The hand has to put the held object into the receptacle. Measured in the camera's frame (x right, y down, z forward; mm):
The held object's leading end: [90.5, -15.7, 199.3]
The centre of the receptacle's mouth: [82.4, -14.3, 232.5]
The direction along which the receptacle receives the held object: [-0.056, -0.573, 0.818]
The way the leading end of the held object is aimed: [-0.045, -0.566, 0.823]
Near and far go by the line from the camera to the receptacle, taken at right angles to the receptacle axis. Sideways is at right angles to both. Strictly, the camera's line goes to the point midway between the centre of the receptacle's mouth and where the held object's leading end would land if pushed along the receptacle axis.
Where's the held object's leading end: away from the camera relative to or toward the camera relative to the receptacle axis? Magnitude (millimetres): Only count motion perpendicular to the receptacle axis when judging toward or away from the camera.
11 mm toward
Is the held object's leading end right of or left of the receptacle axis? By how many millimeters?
18 mm right
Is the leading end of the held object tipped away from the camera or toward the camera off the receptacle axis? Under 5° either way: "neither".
neither
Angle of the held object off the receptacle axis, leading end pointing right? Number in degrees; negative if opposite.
0
